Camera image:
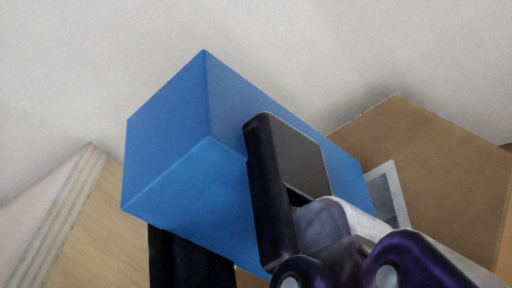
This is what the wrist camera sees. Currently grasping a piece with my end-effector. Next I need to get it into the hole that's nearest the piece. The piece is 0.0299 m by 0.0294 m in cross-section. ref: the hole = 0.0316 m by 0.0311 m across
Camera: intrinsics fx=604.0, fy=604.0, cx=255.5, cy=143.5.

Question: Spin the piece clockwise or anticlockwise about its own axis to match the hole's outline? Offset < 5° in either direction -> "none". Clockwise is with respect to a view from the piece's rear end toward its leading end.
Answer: none
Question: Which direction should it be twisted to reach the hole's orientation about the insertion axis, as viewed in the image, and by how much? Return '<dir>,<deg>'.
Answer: clockwise,4
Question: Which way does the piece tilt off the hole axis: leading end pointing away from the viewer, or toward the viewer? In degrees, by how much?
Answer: Toward, 1°
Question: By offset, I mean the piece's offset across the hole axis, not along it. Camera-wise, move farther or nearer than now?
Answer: Nearer
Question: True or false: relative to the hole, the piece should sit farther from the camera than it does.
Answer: False
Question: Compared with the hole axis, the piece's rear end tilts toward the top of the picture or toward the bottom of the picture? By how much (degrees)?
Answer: Down, 3°
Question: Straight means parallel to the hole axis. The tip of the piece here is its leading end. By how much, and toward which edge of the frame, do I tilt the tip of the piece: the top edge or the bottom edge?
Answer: 3° toward the bottom edge
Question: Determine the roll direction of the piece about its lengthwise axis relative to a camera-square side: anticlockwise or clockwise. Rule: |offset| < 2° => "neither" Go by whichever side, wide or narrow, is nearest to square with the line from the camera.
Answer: Clockwise
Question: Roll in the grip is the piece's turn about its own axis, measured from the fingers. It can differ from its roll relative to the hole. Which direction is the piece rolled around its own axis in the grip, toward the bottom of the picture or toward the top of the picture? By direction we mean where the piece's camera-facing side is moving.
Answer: Up
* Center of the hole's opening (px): (348, 240)
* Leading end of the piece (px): (330, 228)
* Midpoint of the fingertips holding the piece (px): (230, 167)
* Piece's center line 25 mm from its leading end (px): (268, 190)
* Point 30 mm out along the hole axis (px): (279, 190)
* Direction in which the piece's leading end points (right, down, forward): [0.70, 0.46, 0.55]
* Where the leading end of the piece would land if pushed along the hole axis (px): (339, 234)
